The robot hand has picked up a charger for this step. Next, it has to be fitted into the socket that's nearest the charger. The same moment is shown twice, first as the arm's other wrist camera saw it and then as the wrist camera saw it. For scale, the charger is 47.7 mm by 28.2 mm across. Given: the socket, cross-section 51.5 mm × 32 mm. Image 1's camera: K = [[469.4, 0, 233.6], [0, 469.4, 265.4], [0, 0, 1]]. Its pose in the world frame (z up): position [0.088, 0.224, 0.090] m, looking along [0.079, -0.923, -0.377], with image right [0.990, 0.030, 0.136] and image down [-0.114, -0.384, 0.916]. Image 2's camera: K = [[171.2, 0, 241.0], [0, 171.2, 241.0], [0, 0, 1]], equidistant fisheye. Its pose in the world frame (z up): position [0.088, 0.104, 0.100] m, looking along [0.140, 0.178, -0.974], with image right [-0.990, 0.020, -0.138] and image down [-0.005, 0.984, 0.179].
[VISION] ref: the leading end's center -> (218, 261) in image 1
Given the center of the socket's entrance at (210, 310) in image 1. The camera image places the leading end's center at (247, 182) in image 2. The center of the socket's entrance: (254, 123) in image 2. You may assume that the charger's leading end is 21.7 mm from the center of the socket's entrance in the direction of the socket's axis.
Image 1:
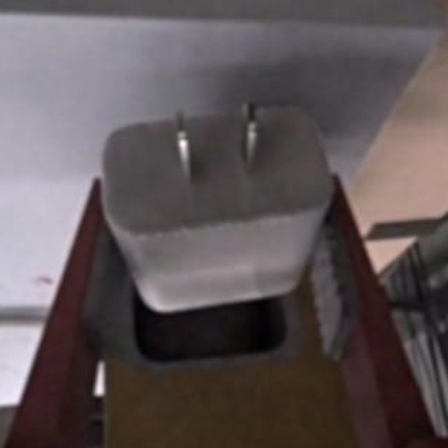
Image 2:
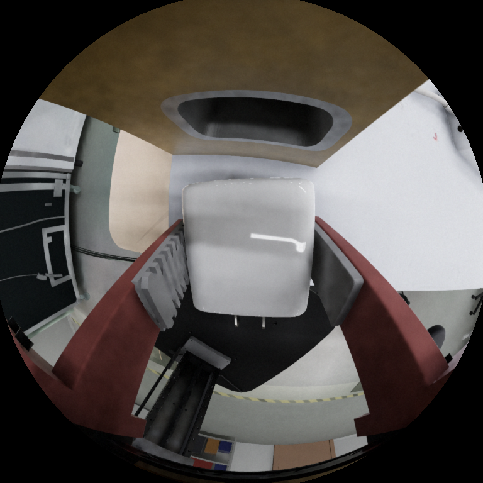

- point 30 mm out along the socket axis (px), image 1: (225, 276)
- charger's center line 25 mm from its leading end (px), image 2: (249, 246)
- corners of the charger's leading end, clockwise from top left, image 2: (175, 184), (318, 177), (302, 186), (204, 189)
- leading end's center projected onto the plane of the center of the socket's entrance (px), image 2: (255, 132)
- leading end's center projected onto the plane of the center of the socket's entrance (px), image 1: (209, 287)
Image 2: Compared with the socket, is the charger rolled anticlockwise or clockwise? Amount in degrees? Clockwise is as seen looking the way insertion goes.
1 deg anticlockwise
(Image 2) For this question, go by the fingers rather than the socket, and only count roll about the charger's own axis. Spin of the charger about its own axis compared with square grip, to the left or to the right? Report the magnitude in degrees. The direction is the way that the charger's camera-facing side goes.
8 deg left
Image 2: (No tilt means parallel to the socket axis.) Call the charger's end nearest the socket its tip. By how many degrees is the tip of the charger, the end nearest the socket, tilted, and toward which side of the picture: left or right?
10° to the left
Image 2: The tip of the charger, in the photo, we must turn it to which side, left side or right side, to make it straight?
right
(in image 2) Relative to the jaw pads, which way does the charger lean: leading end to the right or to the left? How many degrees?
0 deg
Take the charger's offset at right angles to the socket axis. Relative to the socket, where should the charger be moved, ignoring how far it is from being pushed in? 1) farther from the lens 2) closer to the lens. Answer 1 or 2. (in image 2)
2
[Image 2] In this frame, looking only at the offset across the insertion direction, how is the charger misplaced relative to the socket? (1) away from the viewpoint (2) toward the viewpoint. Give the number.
1
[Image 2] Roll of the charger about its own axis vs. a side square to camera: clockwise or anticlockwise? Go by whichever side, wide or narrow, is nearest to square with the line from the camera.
anticlockwise
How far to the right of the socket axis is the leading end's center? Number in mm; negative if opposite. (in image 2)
0.7
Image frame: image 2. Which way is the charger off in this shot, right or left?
It's off to the right.
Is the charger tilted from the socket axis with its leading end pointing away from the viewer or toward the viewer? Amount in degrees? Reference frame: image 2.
0 deg
